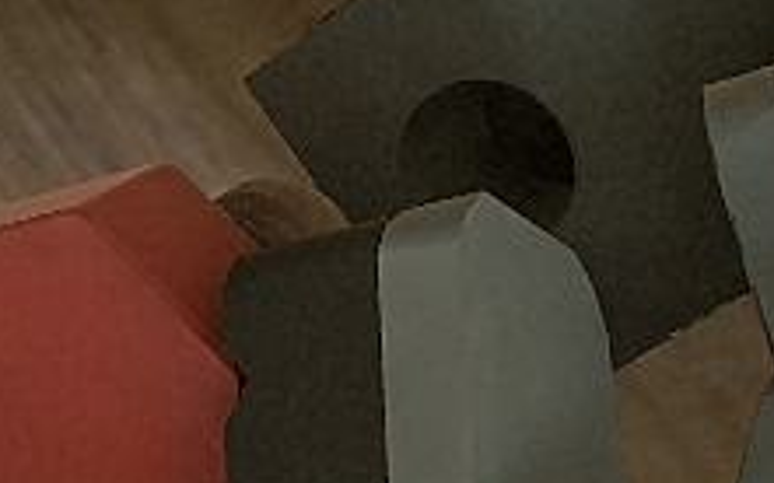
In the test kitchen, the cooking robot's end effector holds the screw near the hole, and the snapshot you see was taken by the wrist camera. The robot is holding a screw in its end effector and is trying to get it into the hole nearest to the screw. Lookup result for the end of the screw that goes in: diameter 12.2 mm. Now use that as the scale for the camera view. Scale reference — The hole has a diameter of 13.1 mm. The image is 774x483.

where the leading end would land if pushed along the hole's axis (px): (363, 203)
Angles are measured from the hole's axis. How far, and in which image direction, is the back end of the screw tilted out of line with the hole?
2° to the left
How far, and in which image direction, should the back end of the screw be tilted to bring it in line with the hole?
2° to the right
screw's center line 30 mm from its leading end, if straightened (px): (89, 403)
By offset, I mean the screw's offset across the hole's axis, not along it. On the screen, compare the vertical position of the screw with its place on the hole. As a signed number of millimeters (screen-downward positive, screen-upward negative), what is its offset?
+4.1 mm
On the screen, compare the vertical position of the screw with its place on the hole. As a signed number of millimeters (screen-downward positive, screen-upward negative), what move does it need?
-4.1 mm
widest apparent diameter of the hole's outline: 184 px
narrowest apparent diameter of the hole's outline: 169 px
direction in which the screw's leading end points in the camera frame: [0.52, -0.23, 0.82]
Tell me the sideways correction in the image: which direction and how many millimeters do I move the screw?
Right, 9.0 mm
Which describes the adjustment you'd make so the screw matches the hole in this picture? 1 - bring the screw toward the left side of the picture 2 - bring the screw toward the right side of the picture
2
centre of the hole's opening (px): (484, 167)
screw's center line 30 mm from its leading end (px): (76, 400)
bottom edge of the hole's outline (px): (479, 253)
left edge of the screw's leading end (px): (206, 244)
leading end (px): (287, 259)
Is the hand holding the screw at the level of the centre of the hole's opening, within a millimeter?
no
